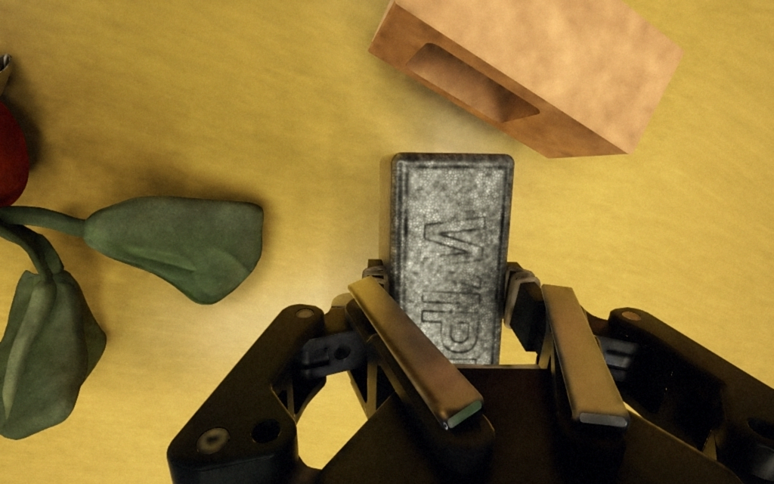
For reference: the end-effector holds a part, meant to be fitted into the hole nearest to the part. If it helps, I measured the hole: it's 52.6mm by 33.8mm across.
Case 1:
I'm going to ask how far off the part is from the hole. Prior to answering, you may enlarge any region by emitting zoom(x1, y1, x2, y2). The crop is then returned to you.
zoom(140, 0, 620, 480)
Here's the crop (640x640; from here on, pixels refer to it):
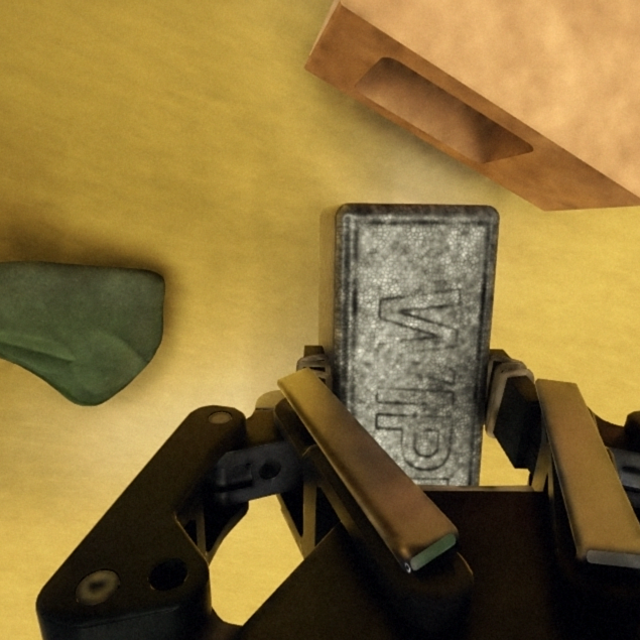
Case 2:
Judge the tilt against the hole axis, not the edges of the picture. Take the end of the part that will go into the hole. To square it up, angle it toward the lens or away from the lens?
Away from the lens
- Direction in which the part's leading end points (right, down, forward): [0.01, -0.98, -0.20]
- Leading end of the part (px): (405, 204)
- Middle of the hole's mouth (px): (440, 117)
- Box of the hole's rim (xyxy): [351, 52, 539, 164]
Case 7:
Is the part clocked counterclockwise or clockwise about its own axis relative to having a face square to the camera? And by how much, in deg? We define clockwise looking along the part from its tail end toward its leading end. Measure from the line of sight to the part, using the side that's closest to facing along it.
Clockwise, 20°
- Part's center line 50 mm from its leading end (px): (399, 359)
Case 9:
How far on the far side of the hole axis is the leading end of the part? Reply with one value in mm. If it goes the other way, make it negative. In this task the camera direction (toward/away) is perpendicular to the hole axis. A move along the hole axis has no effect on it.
+0.2
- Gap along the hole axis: 28.2 mm
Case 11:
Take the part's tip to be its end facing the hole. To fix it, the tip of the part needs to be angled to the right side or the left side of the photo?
It needs to be angled to the right side.
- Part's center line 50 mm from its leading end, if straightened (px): (337, 348)
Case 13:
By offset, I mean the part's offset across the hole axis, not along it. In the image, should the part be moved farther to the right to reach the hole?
No
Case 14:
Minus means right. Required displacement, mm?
1.8 mm
